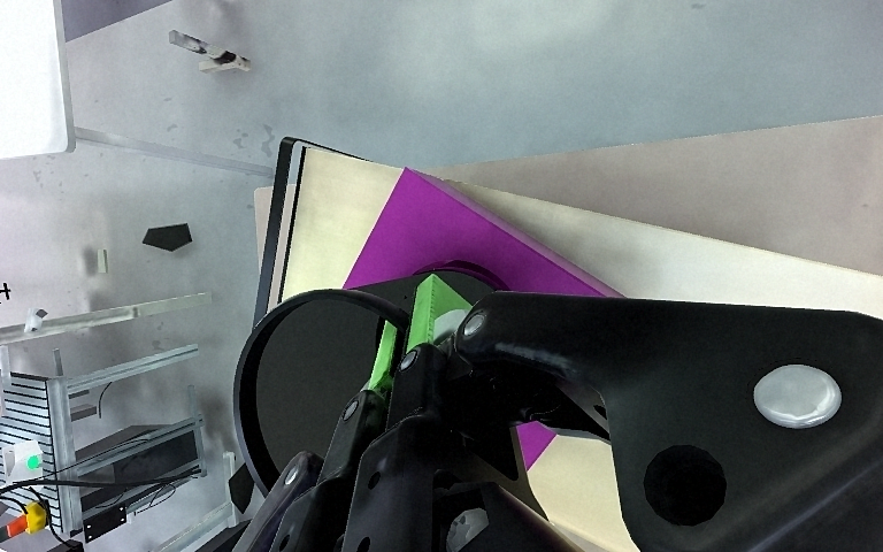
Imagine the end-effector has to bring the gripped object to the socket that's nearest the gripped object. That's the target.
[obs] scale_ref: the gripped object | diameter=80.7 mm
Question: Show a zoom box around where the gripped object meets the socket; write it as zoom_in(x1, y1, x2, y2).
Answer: zoom_in(210, 152, 610, 552)
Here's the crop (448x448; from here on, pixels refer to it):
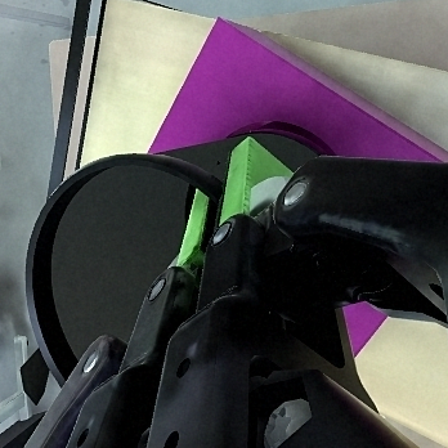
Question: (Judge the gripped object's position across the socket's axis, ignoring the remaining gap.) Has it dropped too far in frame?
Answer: Yes
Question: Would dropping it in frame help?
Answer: No
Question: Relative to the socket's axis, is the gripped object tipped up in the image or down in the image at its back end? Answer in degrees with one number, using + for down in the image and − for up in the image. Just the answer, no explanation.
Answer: 0
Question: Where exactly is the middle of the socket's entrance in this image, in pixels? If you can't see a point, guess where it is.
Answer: (272, 204)
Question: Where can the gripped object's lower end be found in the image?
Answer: (271, 217)
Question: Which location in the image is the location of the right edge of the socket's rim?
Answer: (355, 211)
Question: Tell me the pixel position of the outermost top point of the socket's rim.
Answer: (272, 121)
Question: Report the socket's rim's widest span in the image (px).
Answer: 168
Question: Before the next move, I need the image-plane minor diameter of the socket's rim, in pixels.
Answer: 151
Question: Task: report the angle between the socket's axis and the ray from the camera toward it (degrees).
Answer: 24
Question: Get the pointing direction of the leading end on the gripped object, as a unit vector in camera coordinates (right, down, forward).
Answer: [0.38, -0.08, 0.92]
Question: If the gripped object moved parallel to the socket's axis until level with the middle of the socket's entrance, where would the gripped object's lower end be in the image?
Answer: (284, 209)
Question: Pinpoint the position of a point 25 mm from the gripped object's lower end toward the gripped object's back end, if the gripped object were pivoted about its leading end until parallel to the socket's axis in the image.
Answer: (248, 232)
